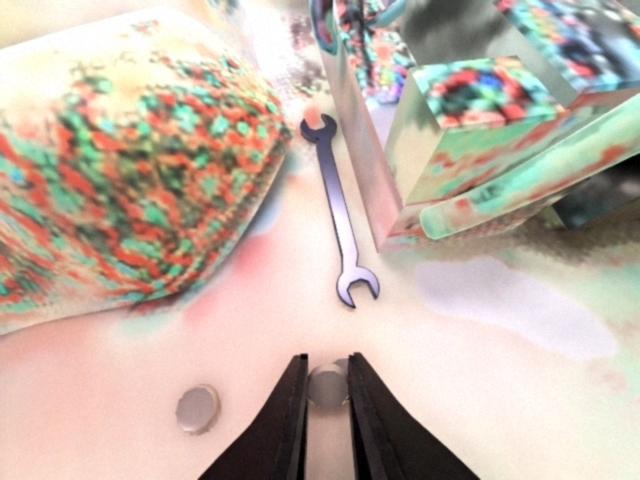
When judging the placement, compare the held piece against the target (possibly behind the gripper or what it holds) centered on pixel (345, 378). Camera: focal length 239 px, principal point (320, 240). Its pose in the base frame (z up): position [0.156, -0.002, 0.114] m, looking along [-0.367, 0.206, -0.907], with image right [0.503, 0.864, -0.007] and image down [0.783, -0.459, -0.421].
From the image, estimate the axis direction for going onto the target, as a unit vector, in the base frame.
[0.00, 0.00, -1.00]
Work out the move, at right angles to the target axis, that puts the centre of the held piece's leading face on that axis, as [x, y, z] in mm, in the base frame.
[3.0, 6.3, 0.0]
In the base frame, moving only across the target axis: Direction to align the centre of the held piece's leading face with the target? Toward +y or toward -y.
+y
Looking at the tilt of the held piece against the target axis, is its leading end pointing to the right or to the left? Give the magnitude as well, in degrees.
0°
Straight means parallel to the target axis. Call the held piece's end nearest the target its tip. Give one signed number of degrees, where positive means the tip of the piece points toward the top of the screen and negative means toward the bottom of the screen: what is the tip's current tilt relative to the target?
29
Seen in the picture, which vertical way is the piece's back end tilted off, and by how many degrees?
Down, 29°
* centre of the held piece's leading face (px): (327, 381)
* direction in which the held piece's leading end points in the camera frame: [0.00, -0.07, 1.00]
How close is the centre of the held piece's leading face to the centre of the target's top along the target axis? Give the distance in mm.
Hard to tell from nearly end-on: about 1 to 13 mm. A look from the side would help.
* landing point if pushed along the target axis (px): (327, 380)
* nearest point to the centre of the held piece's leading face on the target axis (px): (346, 379)
